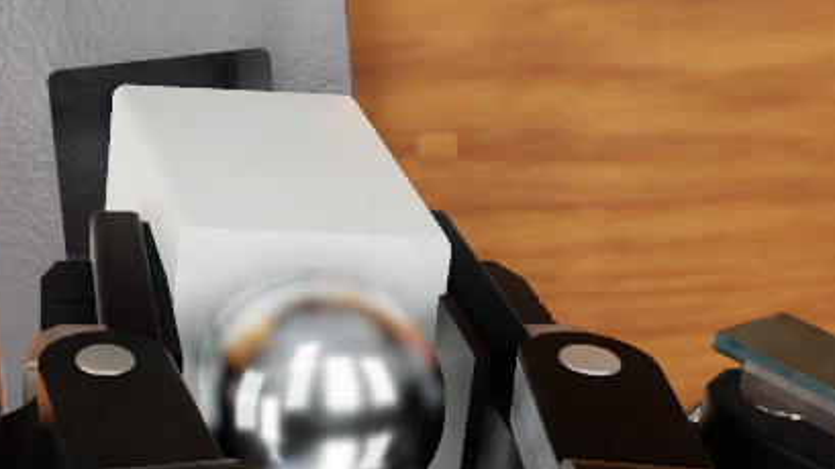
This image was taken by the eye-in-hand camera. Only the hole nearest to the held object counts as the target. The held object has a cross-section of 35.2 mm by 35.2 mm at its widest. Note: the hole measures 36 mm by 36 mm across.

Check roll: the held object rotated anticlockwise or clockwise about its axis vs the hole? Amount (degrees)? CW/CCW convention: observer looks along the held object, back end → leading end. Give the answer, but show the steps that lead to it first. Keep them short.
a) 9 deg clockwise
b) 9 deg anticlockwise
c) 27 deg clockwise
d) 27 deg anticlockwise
Across its leading end, its midline runs from (105, 199) to (342, 210)
Matched to the hole, that would run from (105, 217) to (343, 192)
So it's rolled about 9° clockwise
Answer: a
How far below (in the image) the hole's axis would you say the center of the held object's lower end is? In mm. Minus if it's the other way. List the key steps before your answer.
Leading end at (224, 205), hole at (168, 169)
Gap along the axis ≈ 20.9 mm
Pushed straight in, it lands at (204, 186)
Its miss has a component of 17.0 px toward the bottom of the picture
Scale that way ≈ 6.12 px/mm
Offset = 17.0 / 6.12 = 2.8 mm
Answer: 2.8
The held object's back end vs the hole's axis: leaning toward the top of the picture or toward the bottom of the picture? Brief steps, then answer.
Leading end at (224, 205)
50 mm back along its center line: (285, 325)
If it were straight, that would be at (293, 270)
The difference has a component of 56.1 px toward the bottom of the picture
At about 8.63 px/mm, that's 56.1 / 8.63 = 6.5 mm
Its back end leans asin(6.5 / 50) = 7° that way, so its leading end points toward the top of the picture
Answer: Down
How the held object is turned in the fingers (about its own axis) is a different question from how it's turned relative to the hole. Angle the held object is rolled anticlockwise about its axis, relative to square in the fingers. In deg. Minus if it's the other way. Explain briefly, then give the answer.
Across its leading end, its midline runs from (105, 199) to (342, 210)
Square in the fingers, that would run from (105, 204) to (343, 205)
So it's rolled about 3° clockwise
Answer: -3
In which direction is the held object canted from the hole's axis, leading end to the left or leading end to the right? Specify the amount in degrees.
1 deg right
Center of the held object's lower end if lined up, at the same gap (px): (185, 186)
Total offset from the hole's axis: 6.5 mm
